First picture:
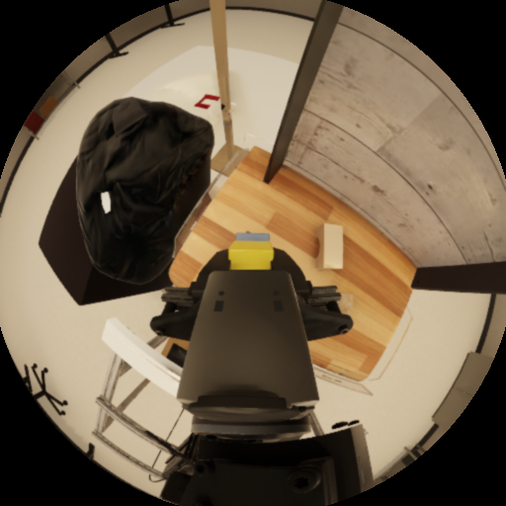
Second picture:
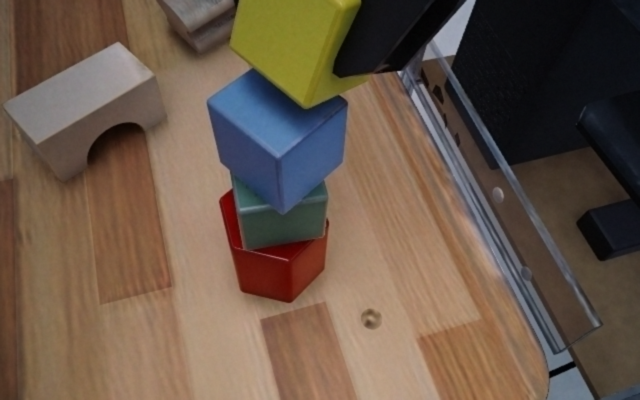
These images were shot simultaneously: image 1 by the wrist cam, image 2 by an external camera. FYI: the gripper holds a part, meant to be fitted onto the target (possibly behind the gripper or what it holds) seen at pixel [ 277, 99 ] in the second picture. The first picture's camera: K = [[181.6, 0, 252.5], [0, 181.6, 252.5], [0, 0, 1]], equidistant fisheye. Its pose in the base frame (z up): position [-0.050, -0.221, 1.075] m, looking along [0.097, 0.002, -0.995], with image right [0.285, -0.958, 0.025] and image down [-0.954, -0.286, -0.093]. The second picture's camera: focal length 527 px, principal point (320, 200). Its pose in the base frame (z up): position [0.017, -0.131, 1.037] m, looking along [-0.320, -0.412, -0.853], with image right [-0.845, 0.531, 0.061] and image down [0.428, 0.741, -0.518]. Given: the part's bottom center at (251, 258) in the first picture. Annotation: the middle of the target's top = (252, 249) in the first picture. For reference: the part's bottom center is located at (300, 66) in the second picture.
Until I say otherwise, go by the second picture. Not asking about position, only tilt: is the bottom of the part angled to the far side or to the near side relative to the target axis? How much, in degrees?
12.5° to the near side
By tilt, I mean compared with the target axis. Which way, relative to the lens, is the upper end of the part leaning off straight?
Away from the lens
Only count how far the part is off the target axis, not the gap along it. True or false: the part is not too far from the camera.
False
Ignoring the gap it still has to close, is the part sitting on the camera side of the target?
No
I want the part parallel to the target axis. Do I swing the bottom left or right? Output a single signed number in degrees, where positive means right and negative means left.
+15.4
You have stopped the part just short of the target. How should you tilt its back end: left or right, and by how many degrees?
Left, 15.4°
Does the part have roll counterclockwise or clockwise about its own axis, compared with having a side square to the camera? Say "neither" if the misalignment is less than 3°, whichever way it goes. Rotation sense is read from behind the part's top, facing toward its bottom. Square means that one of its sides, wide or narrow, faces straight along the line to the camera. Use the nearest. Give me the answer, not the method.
Clockwise
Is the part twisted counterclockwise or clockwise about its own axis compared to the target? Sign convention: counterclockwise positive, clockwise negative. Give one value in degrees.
+0.1
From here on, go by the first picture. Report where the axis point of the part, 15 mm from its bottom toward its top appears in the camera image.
(250, 264)
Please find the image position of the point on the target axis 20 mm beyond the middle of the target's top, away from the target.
(253, 246)
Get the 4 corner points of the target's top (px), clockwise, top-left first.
(235, 232), (270, 233), (269, 267), (234, 266)
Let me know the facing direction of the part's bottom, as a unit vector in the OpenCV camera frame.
[0.03, -0.24, 0.97]
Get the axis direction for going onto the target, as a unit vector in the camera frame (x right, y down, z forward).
[-0.03, 0.09, 1.00]
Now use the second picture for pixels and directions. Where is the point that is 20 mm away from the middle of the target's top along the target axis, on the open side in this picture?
(277, 45)
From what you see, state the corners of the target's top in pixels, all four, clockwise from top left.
(203, 99), (277, 48), (350, 100), (278, 159)
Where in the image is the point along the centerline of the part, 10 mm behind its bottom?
(311, 35)
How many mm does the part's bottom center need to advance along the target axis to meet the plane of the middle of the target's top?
7.6 mm
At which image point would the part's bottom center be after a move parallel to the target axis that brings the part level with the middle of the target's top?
(299, 86)
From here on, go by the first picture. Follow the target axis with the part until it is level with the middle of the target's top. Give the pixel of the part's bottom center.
(251, 259)
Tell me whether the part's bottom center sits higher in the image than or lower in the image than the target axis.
Lower
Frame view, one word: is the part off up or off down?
down
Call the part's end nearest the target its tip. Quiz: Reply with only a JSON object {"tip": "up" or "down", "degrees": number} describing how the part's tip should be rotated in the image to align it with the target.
{"tip": "down", "degrees": 19.5}
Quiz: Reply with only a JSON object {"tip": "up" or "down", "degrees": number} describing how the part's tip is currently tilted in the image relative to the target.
{"tip": "up", "degrees": 19.5}
